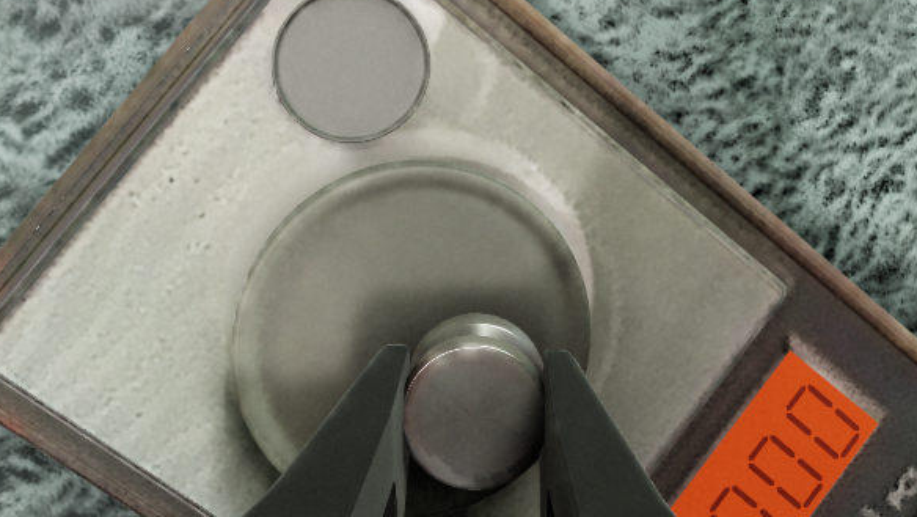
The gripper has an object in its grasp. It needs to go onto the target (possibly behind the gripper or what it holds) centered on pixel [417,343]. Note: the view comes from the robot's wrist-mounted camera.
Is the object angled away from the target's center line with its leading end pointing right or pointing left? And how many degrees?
11 degrees right

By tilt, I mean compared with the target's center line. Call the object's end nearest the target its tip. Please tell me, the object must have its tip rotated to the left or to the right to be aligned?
To the left.

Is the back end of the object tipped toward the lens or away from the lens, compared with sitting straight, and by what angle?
Toward the lens, 5°

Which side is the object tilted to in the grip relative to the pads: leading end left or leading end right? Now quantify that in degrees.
0 degrees

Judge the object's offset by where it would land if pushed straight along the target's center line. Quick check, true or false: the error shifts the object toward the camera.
False

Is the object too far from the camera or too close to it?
Too far from the camera, by 5.8 mm.
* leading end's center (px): [476, 379]
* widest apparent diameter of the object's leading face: 137 px
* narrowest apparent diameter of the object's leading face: 133 px
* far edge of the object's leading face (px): [499, 442]
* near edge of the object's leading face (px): [453, 315]
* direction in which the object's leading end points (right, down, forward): [0.02, -0.05, 1.00]
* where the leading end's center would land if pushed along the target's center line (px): [471, 367]
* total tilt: 12 degrees
